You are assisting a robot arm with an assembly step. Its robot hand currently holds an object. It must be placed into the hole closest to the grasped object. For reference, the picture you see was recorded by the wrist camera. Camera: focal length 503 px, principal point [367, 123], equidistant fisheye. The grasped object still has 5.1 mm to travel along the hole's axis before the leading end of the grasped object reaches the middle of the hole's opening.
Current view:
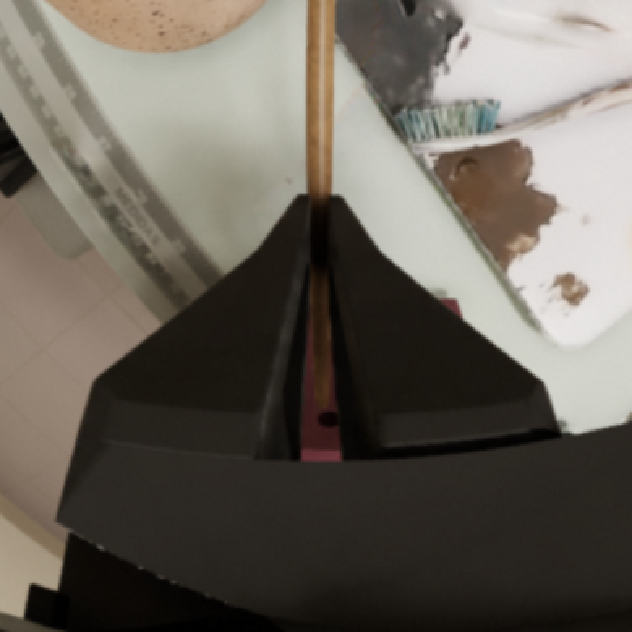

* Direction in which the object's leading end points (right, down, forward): [-0.02, 0.99, 0.13]
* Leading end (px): [322, 406]
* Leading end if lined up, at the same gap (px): [328, 406]
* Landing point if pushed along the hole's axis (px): [323, 418]
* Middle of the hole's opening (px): [329, 419]
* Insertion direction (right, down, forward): [-0.02, 0.98, 0.17]

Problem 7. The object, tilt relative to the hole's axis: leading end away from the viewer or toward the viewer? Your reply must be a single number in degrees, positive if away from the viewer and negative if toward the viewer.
-2

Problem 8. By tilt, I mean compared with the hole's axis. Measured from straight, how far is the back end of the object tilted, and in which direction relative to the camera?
2°, away from the camera
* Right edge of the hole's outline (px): [341, 418]
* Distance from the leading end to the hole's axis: 1.8 mm
